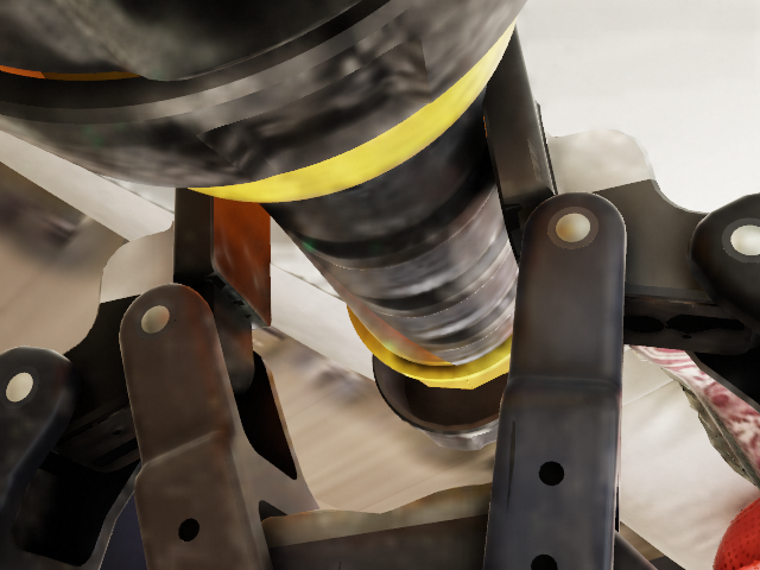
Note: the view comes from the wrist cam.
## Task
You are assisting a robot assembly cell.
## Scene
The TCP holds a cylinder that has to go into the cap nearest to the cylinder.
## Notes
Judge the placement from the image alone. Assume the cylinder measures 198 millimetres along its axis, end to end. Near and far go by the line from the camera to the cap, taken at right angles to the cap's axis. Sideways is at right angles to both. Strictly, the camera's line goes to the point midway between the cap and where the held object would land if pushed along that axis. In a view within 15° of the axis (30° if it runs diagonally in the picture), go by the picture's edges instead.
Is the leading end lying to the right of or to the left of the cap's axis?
Right
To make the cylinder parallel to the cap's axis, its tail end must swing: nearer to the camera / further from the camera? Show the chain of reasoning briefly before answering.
If it were straight, the cylinder would be seen about 29° from end-on
It's seen about 18° from end-on
Its tail end leans 29 - 18 = 11° nearer to the camera, so its leading end points further from the camera
So: Further
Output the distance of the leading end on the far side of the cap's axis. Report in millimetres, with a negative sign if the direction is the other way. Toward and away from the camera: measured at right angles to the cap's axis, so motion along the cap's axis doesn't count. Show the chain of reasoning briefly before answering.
Leading end at (456, 308), cap at (456, 348)
Gap along the axis ≈ 18.2 mm
Pushed straight in, it lands at (469, 335)
Its miss has a component of 6.3 px further from the camera
Scale that way ≈ 3.03 px/mm
Offset = 6.3 / 3.03 = 2.1 mm
So: 2.1
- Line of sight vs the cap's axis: 27°
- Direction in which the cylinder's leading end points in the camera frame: [0.23, 0.30, 0.93]
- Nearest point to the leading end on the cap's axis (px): (442, 321)
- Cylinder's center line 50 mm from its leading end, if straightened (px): (411, 209)
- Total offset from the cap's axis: 5.5 mm
